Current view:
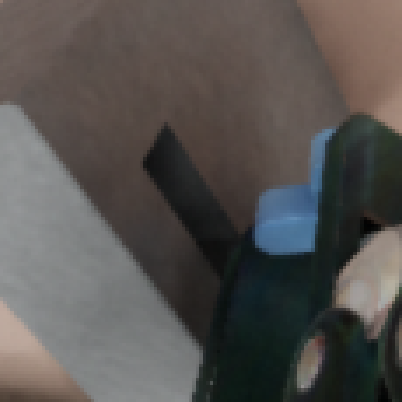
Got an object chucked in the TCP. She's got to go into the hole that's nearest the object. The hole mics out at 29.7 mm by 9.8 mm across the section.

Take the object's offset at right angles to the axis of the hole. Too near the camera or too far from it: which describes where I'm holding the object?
Too far from it.
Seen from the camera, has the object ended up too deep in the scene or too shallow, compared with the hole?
Too deep
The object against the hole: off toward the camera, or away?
away
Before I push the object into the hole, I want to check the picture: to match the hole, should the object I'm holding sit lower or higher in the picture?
higher
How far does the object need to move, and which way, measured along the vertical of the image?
5 mm toward the top
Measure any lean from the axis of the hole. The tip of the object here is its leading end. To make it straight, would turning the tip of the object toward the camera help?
No
